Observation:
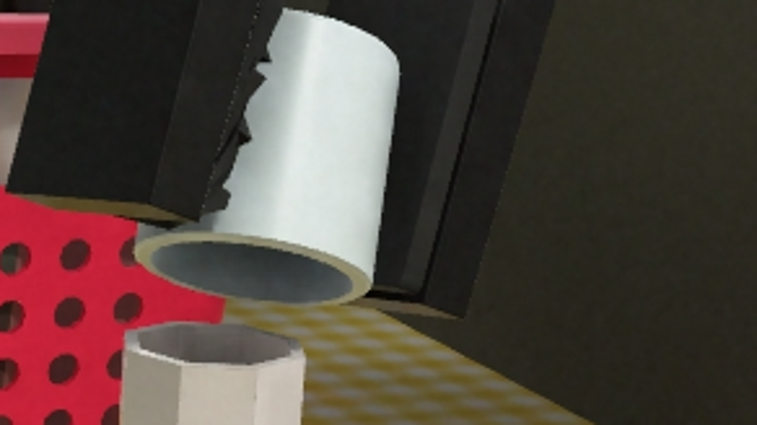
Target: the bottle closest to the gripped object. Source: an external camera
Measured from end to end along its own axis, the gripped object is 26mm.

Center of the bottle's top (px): (214, 344)
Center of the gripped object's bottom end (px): (252, 273)
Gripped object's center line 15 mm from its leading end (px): (271, 141)
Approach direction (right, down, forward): [-0.09, 0.97, 0.22]
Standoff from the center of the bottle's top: 8 mm
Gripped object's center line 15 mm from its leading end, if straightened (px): (262, 135)
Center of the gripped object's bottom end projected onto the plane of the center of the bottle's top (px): (246, 349)
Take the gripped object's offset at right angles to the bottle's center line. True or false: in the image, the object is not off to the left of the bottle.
True
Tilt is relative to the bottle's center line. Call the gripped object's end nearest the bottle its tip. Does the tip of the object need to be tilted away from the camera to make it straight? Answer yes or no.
yes
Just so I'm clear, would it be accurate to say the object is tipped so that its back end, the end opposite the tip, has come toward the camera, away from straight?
No
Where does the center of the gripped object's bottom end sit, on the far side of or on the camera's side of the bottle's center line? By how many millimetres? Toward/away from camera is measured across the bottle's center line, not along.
Camera's side, 1 mm
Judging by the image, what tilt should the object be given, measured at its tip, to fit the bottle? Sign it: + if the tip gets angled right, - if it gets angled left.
4.0°
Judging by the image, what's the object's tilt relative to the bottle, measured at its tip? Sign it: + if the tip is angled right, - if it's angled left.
-4.0°
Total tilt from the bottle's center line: 28.0 deg
